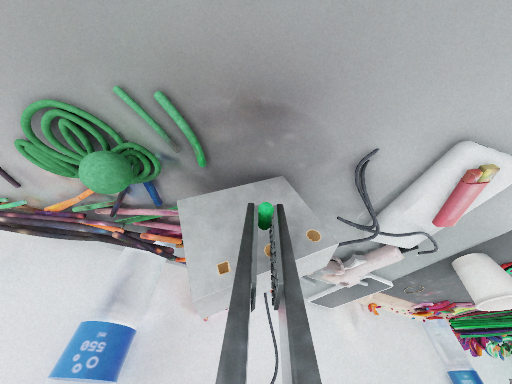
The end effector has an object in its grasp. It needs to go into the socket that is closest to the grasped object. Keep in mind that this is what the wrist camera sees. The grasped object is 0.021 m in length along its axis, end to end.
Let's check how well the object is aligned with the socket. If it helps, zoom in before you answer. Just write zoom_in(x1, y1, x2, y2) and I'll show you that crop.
zoom_in(200, 190, 300, 290)
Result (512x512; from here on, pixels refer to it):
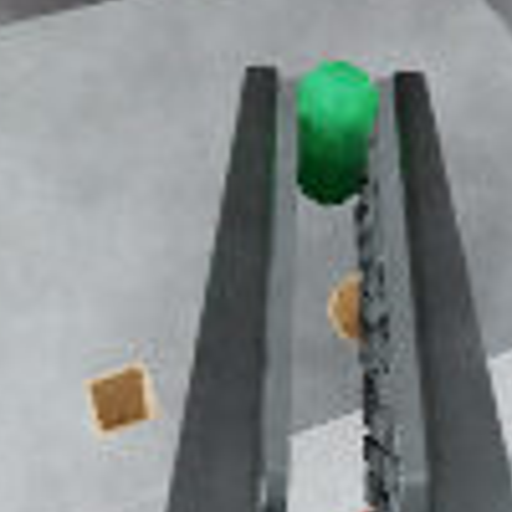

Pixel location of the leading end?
(328, 184)

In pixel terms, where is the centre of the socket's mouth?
(369, 309)

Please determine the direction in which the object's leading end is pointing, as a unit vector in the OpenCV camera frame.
[-0.03, 0.68, 0.73]

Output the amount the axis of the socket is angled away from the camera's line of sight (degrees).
32

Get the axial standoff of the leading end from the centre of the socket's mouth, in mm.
28.2

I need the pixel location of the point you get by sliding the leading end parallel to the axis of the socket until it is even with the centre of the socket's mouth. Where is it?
(316, 303)

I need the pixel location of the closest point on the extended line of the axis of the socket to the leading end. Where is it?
(388, 190)

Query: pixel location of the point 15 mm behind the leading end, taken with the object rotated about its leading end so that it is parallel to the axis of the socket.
(335, 104)

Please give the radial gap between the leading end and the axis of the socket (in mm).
7.7
